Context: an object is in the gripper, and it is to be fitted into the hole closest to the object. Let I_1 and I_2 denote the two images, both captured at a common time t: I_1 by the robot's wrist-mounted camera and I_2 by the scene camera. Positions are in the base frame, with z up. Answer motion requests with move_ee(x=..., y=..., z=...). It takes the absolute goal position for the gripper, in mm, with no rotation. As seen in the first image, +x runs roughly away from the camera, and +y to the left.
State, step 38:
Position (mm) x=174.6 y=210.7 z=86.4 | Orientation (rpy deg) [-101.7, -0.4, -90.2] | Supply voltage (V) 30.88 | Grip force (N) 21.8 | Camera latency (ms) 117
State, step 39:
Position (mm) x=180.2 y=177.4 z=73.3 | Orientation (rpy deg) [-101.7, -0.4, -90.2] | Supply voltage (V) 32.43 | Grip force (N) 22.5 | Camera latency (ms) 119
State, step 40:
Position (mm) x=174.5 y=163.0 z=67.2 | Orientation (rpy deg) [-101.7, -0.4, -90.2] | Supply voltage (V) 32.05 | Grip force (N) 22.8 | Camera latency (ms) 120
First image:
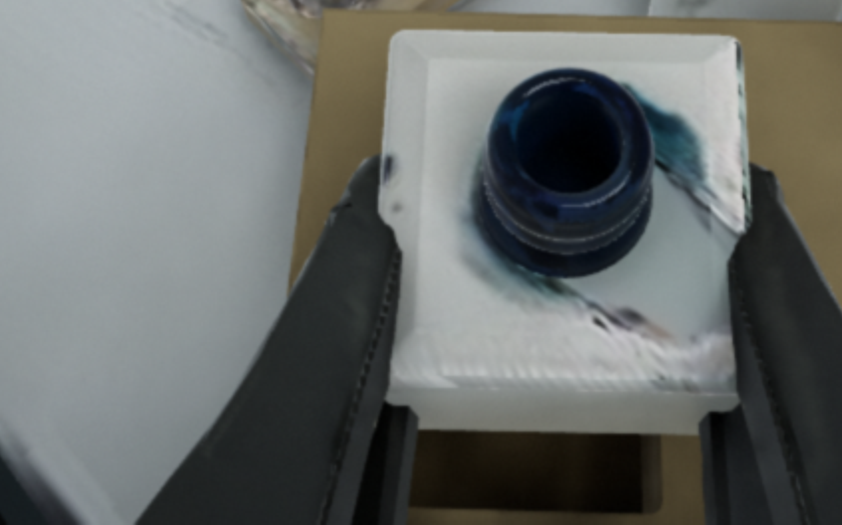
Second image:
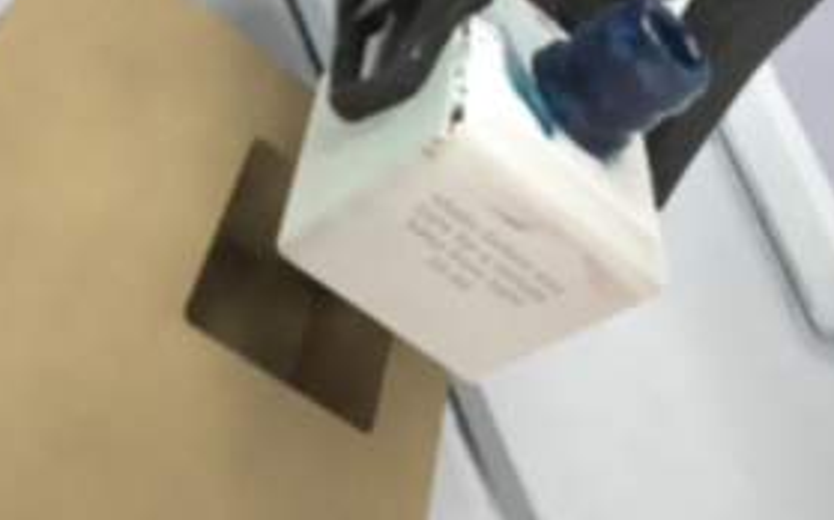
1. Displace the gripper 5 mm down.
move_ee(x=174.5, y=163.0, z=62.2)
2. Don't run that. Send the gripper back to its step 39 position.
move_ee(x=180.2, y=177.4, z=73.3)
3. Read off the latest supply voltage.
32.05 V
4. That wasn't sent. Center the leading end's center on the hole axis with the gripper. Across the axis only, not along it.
move_ee(x=171.8, y=166.6, z=67.2)
